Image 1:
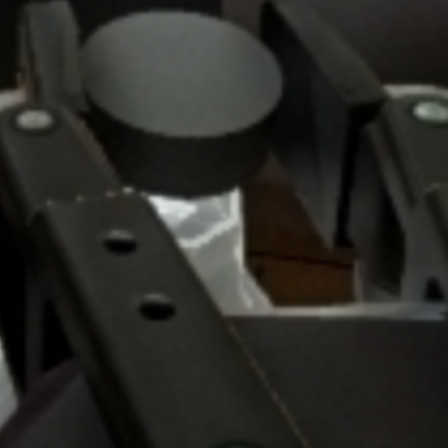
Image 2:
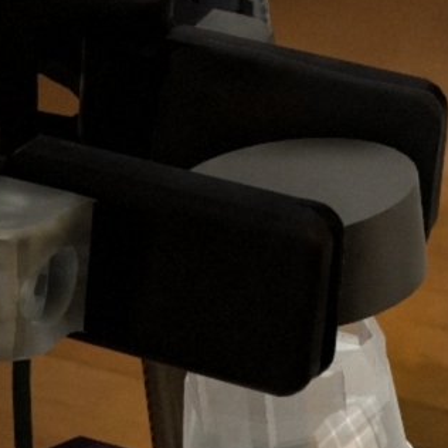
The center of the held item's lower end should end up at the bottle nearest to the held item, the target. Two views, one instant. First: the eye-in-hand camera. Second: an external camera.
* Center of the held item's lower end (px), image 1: [171, 130]
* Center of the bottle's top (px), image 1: [163, 191]
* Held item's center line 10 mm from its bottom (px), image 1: [177, 79]
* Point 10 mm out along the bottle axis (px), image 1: [168, 141]
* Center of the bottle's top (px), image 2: [283, 336]
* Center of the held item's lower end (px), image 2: [304, 278]
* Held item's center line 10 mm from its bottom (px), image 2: [294, 201]
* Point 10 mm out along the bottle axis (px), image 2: [276, 261]
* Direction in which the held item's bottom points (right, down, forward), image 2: [0.06, 0.91, 0.41]
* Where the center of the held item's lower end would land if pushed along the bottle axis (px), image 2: [310, 343]
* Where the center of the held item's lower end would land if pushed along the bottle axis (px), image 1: [166, 173]

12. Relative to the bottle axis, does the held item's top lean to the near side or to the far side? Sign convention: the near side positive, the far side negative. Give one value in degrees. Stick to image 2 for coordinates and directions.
-1

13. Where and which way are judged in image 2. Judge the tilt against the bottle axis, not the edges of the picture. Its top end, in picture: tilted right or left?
left

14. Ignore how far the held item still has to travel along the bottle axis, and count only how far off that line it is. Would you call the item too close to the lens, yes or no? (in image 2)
Yes

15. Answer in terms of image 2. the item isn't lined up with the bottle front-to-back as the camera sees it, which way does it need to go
back, away from the camera

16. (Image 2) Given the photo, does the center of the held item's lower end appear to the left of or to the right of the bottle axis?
Right

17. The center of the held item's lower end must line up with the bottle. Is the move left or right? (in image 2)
Left
